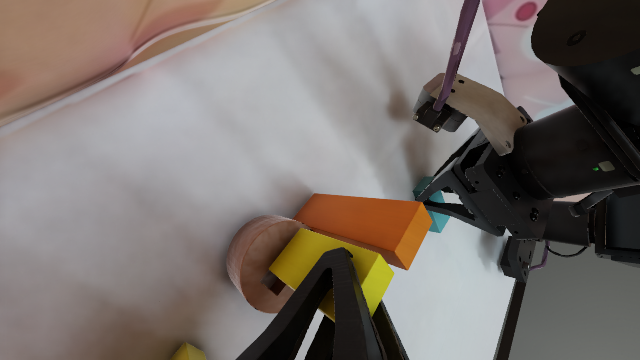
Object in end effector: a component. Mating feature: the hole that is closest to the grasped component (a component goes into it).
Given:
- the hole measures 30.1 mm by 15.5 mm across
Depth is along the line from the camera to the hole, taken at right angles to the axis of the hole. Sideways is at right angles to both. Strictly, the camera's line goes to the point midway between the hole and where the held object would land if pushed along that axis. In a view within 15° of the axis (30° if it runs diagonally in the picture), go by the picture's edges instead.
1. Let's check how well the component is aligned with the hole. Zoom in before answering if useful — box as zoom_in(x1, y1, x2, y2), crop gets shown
zoom_in(250, 200, 410, 360)
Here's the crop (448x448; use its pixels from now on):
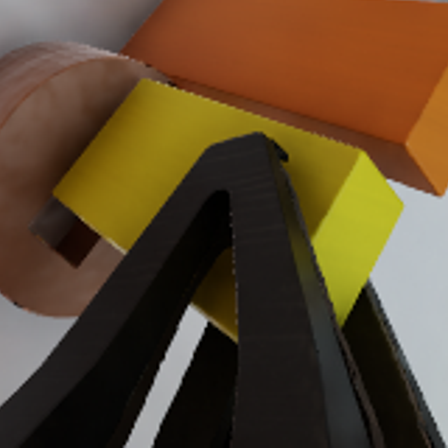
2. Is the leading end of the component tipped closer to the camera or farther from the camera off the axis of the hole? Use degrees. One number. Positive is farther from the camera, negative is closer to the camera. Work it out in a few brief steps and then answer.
If it were straight, the component would be seen about 34° from end-on
It's seen about 34° from end-on
Its rear end leans 34 - 34 = 0°
Answer: 0
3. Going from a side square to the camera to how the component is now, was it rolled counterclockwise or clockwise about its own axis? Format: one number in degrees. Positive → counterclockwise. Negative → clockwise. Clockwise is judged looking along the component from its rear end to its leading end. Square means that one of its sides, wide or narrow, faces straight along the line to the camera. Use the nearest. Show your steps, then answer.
Across its leading end, its midline runs from (73, 212) to (161, 97)
Square to the camera, that would run from (84, 219) to (152, 89)
So it's rolled about 13° clockwise
Answer: -13
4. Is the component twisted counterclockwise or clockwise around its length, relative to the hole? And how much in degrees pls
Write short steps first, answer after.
Across its leading end, its midline runs from (73, 212) to (161, 97)
Matched to the hole, that would run from (72, 211) to (162, 98)
So it's rolled about 1° counterclockwise
Answer: counterclockwise, 1°
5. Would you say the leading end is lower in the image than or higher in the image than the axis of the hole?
higher
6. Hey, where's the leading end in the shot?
(119, 152)
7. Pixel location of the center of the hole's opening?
(101, 185)
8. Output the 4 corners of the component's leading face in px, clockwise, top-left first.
(142, 76), (180, 117), (96, 232), (50, 192)
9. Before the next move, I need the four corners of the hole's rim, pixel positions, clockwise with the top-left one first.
(126, 104), (167, 148), (76, 270), (25, 227)
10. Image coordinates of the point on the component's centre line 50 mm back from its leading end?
(288, 243)
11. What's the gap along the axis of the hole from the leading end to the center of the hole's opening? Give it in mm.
0.9 mm
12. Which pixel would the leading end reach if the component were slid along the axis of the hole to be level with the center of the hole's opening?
(117, 151)
